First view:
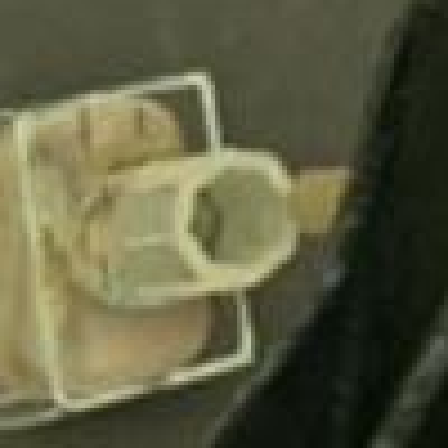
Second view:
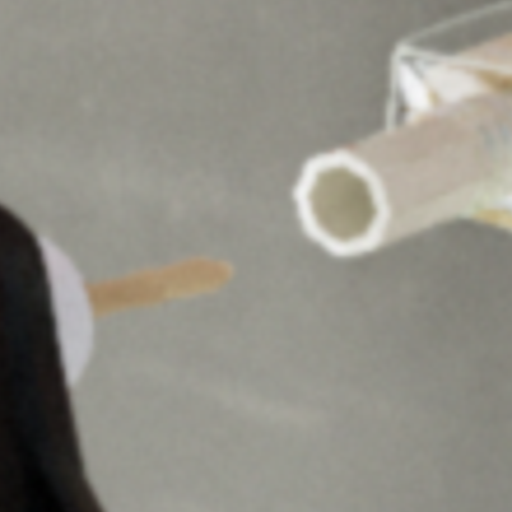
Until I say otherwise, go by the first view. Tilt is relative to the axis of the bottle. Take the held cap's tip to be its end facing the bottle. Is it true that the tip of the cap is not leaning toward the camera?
No

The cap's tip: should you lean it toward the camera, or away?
away

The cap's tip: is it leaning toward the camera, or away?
toward

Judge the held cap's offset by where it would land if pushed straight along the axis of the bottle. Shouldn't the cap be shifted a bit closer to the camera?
No
